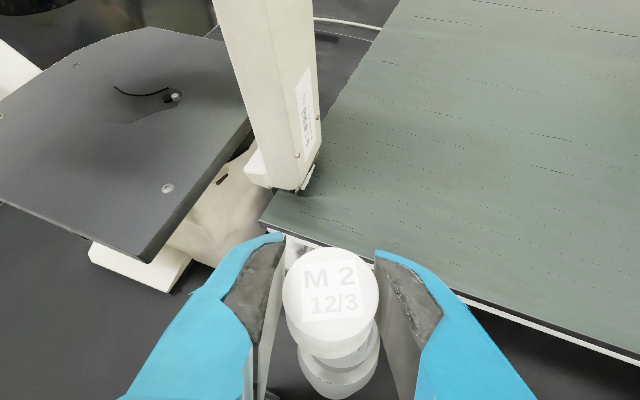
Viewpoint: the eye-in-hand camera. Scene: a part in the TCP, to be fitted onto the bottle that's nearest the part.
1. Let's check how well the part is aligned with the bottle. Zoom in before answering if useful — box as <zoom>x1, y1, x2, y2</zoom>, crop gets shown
<zoom>260, 210, 450, 400</zoom>
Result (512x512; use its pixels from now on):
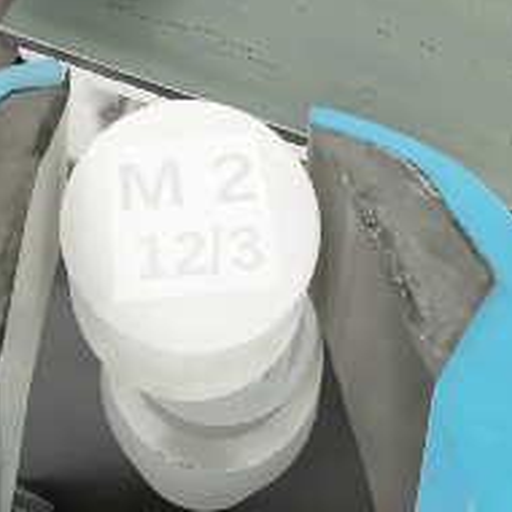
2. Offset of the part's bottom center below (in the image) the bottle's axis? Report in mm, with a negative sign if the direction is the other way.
-6.2
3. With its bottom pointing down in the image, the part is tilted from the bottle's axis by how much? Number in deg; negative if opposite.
3
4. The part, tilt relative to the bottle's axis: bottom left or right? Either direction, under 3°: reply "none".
none
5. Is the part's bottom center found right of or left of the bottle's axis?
left
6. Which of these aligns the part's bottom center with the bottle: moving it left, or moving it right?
right
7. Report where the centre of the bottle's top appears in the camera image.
(216, 313)
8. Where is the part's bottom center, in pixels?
(187, 271)
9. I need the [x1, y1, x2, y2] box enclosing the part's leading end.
[71, 162, 304, 400]
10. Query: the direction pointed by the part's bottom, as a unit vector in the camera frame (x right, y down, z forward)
[0.01, 0.62, 0.78]
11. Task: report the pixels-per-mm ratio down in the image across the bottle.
6.0
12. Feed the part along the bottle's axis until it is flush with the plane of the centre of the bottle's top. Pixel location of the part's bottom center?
(187, 277)
